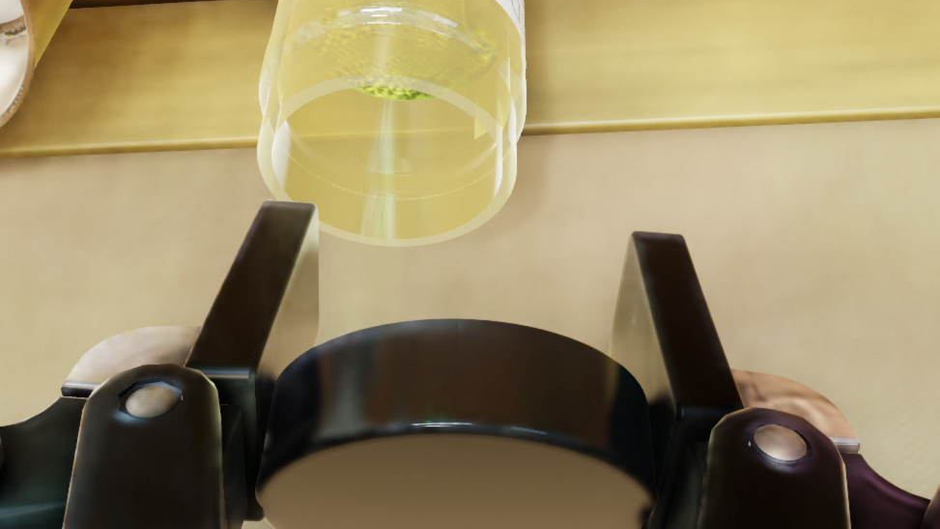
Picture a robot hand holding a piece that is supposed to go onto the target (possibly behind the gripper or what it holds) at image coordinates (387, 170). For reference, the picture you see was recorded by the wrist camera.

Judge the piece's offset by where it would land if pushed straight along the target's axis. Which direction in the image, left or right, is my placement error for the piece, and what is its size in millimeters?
Right, 11.3 mm
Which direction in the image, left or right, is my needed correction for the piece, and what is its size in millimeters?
Left, 11.3 mm
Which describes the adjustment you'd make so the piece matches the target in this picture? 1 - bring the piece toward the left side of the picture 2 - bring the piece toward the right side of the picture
1
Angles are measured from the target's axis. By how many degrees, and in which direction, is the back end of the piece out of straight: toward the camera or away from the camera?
2°, toward the camera
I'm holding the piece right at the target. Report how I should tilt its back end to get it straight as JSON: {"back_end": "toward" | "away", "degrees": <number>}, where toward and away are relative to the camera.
{"back_end": "away", "degrees": 2}
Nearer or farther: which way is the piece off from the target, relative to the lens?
Nearer
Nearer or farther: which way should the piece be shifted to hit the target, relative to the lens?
Farther
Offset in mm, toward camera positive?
4.1 mm
